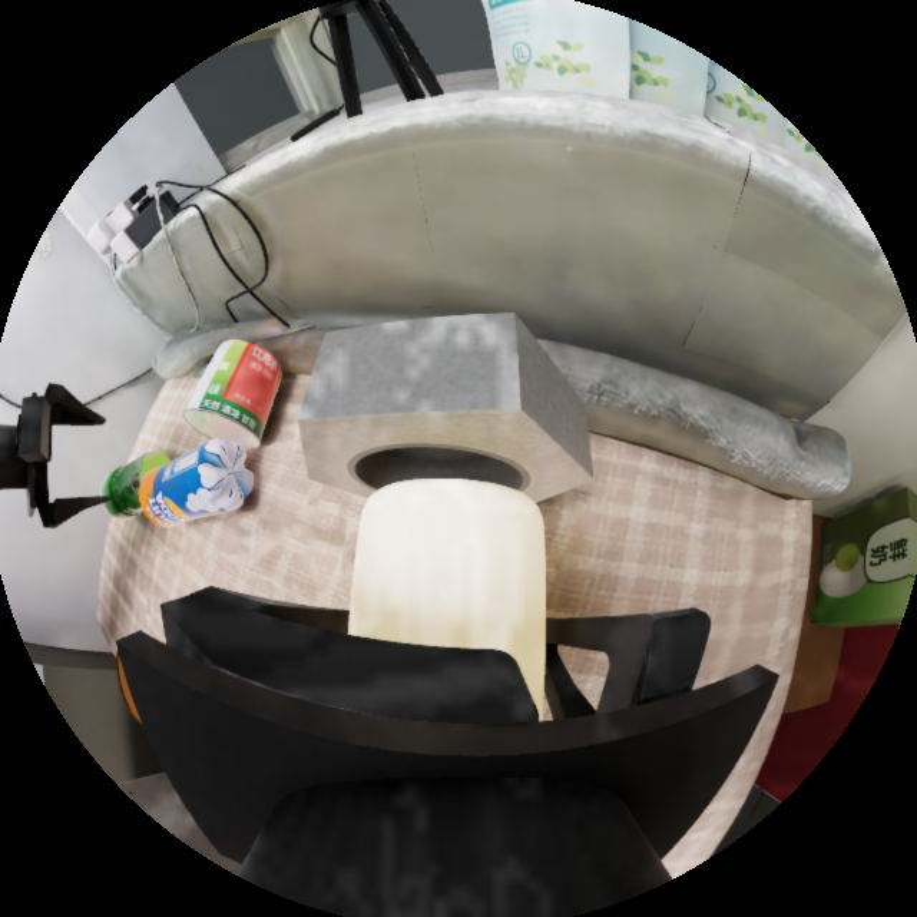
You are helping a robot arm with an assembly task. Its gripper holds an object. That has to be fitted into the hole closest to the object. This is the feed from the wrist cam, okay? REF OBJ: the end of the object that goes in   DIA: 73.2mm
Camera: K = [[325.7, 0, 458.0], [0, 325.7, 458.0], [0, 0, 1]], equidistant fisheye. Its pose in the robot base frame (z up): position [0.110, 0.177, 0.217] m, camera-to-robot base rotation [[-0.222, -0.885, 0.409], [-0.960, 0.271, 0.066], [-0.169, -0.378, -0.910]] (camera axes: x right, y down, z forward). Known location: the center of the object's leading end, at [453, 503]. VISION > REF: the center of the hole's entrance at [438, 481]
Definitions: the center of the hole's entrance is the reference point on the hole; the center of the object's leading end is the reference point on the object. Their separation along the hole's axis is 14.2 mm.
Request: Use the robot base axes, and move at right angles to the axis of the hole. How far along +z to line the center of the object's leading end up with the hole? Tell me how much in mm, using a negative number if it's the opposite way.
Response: -14
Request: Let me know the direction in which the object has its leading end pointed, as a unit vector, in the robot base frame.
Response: [0.96, -0.26, -0.03]
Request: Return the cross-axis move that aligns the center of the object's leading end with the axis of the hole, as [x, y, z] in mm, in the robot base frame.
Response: [2.8, 10.0, -13.7]
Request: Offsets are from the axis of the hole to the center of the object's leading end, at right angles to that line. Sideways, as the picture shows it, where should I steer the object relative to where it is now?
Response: Further left
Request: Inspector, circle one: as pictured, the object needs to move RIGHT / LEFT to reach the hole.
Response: Left
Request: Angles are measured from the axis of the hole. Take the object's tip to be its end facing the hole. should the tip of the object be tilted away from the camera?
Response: no
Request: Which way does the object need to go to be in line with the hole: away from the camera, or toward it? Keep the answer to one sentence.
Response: It needs to go away from the camera.
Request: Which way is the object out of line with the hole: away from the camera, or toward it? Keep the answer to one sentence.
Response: It is out of line toward the camera.
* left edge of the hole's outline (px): [356, 475]
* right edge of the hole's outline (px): [520, 486]
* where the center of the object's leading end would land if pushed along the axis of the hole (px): [454, 471]
